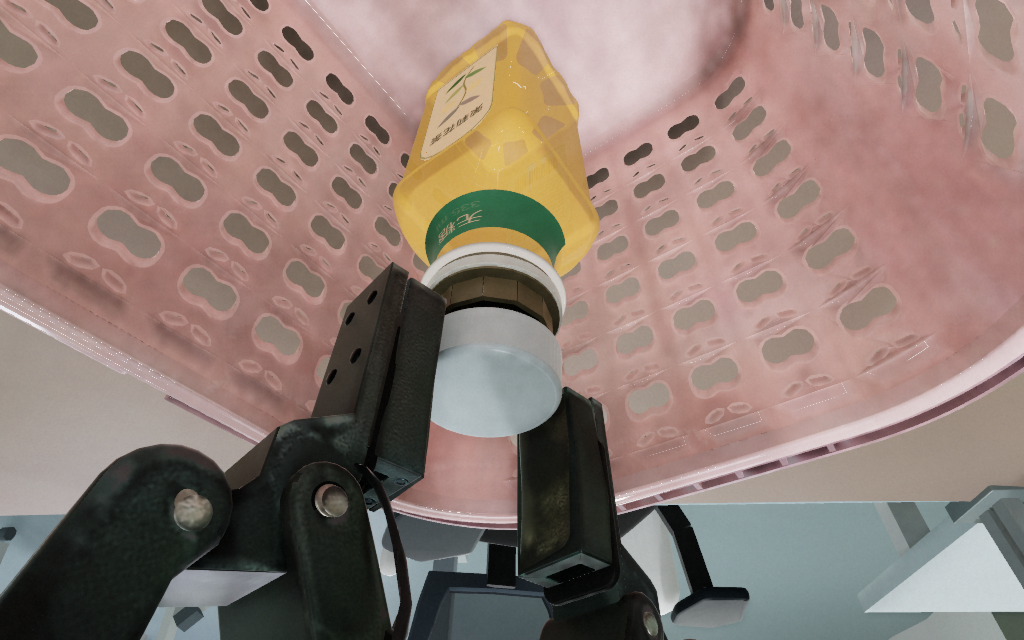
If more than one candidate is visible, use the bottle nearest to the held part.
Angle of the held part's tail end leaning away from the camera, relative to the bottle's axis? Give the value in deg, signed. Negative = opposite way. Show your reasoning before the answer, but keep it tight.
Leading end at (488, 358)
10 mm back along its center line: (487, 389)
If it were straight, that would be at (486, 388)
The difference has a component of 0.2 px away from the camera
At about 2.44 px/mm, that's 0.2 / 2.44 = 0.1 mm
Its tail end leans asin(0.1 / 10) = 1° that way, so its leading end points towards the camera
Final answer: +1
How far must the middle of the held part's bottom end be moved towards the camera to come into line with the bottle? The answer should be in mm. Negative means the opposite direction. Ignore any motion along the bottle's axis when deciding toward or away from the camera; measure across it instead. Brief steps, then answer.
Leading end at (488, 358), bottle at (490, 342)
Gap along the axis ≈ 3.1 mm
Pushed straight on, it lands at (489, 350)
Its miss has a component of 7.8 px away from the camera
Scale that way ≈ 2.51 px/mm
Offset = 7.8 / 2.51 = 3.1 mm
Final answer: +3.1
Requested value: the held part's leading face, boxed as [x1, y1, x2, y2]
[415, 306, 561, 402]
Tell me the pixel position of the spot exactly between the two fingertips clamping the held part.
(486, 354)
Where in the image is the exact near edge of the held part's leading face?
(491, 306)
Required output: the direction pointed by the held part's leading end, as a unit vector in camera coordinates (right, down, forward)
[0.01, -0.71, 0.70]
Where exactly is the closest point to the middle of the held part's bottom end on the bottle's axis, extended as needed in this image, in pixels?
(489, 351)
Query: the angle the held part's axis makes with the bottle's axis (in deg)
0
